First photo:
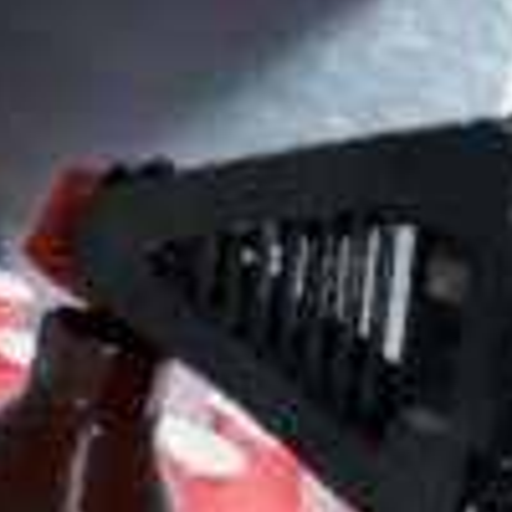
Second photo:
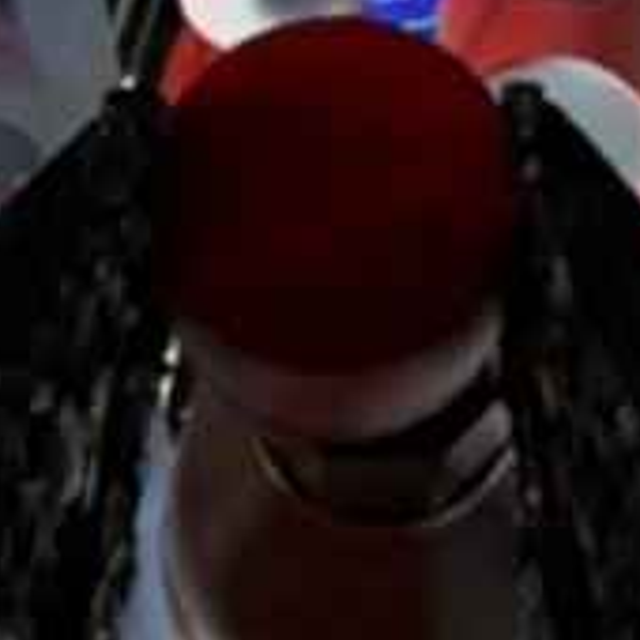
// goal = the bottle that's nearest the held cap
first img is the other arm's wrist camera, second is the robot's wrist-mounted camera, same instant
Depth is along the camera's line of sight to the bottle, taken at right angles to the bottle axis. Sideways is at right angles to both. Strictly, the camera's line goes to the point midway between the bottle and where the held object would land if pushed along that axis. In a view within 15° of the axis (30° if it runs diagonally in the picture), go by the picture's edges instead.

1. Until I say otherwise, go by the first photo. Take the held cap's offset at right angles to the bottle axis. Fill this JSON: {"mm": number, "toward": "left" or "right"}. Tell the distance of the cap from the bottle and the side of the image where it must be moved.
{"mm": 3.6, "toward": "right"}
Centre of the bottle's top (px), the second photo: (383,323)
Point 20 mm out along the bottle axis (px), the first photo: (136,227)
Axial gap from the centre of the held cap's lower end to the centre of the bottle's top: 0.82 cm
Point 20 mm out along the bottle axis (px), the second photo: (383,200)
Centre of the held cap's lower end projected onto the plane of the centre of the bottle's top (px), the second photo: (340,295)
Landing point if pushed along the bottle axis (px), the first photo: (88,329)
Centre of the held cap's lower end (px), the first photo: (100,286)
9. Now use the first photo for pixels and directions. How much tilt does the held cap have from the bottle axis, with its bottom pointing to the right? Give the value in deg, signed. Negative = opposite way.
-10
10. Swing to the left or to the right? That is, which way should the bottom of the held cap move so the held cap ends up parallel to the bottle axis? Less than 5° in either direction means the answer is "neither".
Right
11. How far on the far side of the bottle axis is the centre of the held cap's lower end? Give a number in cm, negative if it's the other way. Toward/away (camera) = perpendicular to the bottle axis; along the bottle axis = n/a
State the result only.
-0.32
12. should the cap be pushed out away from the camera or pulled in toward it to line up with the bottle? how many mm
pushed out away from the camera, 3.2 mm
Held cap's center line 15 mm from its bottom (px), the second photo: (335,179)
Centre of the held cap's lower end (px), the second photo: (338,248)
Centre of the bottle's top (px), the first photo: (109,332)
